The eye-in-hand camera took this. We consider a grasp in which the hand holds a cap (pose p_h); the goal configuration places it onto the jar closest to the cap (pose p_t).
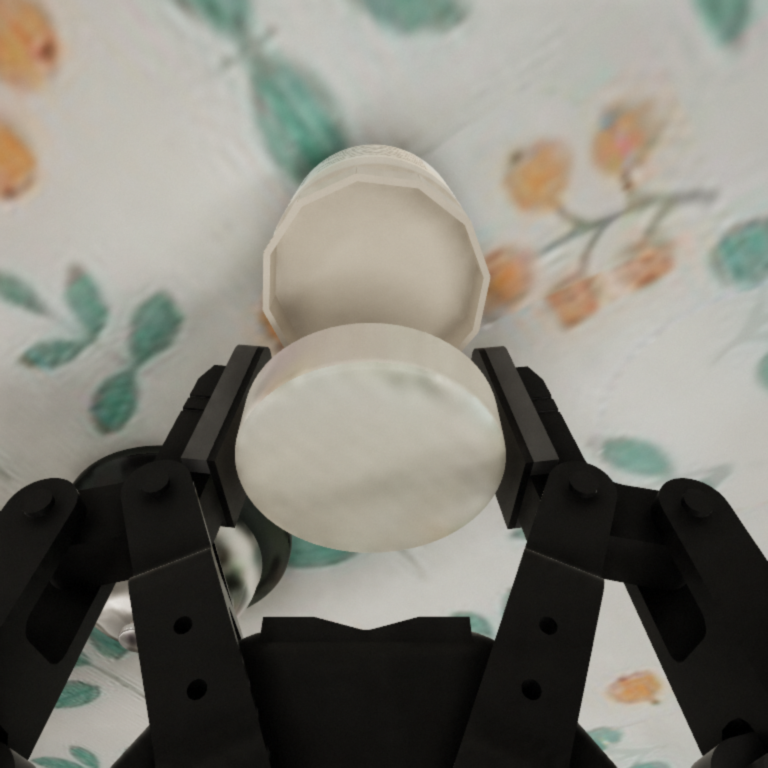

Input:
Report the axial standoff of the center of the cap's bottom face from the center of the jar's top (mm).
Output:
10.8 mm

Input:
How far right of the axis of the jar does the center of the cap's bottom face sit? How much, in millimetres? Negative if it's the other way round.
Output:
-1.2

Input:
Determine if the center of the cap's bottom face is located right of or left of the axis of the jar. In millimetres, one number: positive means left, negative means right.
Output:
1.2

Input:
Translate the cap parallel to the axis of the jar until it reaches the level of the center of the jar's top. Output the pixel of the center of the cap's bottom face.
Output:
(371, 404)

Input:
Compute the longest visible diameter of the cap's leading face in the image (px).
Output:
253 px

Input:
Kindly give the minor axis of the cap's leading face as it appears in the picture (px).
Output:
189 px

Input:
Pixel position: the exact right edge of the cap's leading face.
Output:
(496, 429)

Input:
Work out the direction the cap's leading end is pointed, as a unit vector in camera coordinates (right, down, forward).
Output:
[-0.01, -0.61, 0.79]

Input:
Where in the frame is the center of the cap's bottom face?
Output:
(371, 429)

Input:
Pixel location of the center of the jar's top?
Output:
(375, 293)

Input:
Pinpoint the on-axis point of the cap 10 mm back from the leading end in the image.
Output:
(370, 462)

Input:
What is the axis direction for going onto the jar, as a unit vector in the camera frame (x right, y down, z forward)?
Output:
[-0.02, -0.48, 0.88]

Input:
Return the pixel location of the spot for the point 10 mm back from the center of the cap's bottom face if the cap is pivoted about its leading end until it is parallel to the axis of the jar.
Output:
(371, 456)

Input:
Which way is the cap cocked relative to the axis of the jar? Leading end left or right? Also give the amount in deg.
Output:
Right, 1°

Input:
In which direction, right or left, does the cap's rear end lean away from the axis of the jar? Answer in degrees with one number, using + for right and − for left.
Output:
-1

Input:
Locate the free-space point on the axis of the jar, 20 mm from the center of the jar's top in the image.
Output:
(376, 331)

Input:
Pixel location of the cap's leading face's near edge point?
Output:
(369, 321)

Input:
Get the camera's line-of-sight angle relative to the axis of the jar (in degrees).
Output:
20°

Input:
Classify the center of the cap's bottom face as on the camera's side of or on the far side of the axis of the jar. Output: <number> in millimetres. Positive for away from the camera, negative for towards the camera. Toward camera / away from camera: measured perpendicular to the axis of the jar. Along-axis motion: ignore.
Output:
27.4

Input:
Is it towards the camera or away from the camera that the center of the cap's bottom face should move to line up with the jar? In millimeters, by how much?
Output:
Towards, 27.4 mm

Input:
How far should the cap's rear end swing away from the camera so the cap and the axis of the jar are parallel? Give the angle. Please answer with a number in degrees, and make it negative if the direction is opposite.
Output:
-9

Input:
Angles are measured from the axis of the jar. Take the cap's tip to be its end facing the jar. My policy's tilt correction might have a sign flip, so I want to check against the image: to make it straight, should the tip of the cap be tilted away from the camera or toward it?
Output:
The tip should be tilted away from the camera.
